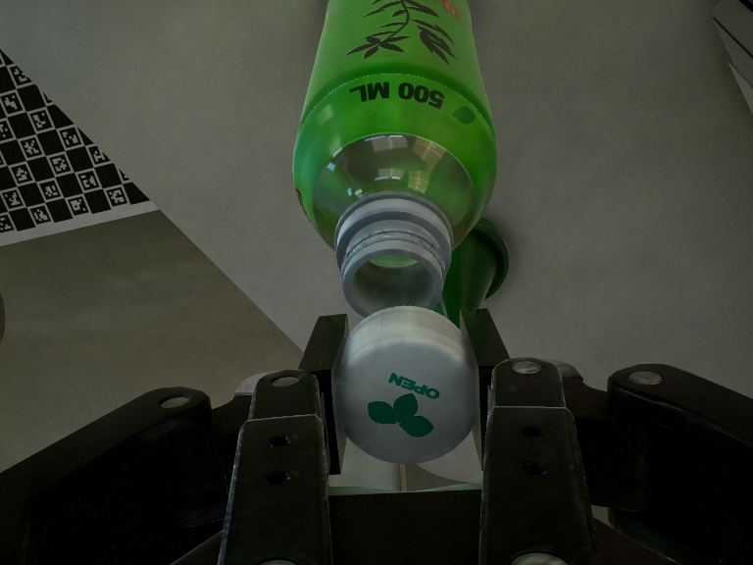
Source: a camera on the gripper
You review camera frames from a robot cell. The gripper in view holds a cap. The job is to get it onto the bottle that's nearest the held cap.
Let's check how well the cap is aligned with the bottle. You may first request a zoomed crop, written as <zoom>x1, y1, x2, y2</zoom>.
<zoom>270, 200, 540, 470</zoom>
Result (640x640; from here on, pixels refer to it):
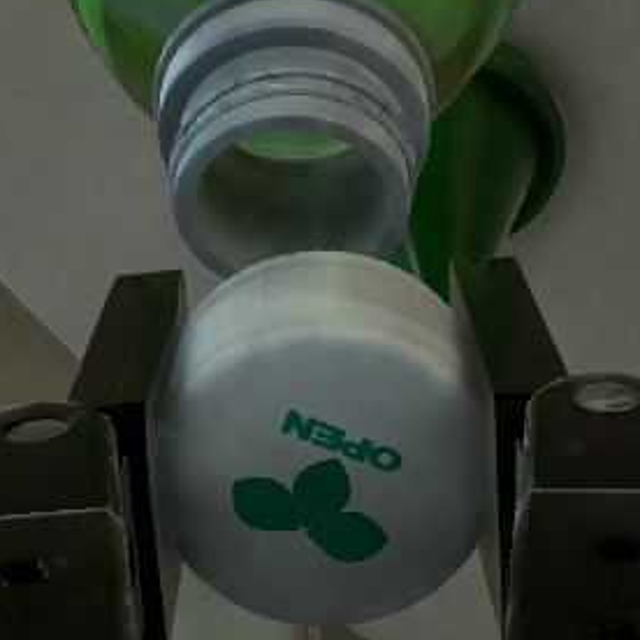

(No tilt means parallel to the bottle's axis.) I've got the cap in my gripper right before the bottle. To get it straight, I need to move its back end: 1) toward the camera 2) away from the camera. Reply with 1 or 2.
2

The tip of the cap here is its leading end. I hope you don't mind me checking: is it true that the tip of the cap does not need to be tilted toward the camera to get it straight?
No

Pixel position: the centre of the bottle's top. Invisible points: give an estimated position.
x=291, y=210

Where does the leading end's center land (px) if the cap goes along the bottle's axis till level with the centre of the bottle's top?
x=322, y=211

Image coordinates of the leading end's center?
x=322, y=393

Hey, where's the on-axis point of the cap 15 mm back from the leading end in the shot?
x=323, y=471

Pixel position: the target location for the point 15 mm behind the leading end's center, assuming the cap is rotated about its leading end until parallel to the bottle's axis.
x=323, y=518

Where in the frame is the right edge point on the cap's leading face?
x=481, y=395

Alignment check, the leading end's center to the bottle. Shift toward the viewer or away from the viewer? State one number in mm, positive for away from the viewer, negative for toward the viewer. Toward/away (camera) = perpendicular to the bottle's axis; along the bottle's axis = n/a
-0.2
